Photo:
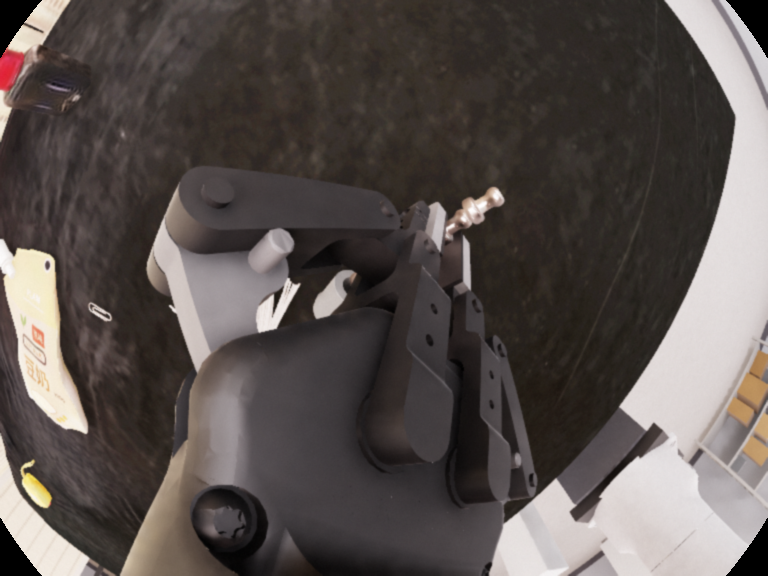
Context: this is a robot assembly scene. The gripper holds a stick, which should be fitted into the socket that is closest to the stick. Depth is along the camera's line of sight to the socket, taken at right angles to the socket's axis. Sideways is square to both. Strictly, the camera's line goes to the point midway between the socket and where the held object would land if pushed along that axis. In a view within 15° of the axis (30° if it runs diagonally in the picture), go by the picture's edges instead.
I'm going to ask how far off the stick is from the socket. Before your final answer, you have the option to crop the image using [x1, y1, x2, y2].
[310, 240, 410, 340]
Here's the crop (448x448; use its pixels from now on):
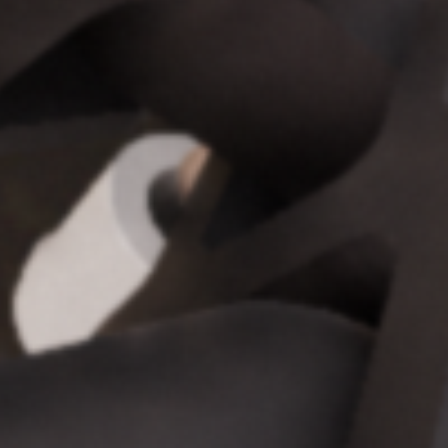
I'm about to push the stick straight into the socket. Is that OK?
No. Swing the stick's rear end 12° left and 11° closer to the camera, pivoting on its leading end. Then slide it straight in.
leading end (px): (207, 201)
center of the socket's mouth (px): (195, 213)
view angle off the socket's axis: 44°
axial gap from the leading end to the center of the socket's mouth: 2.4 mm
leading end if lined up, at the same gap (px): (205, 202)
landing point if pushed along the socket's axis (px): (197, 212)
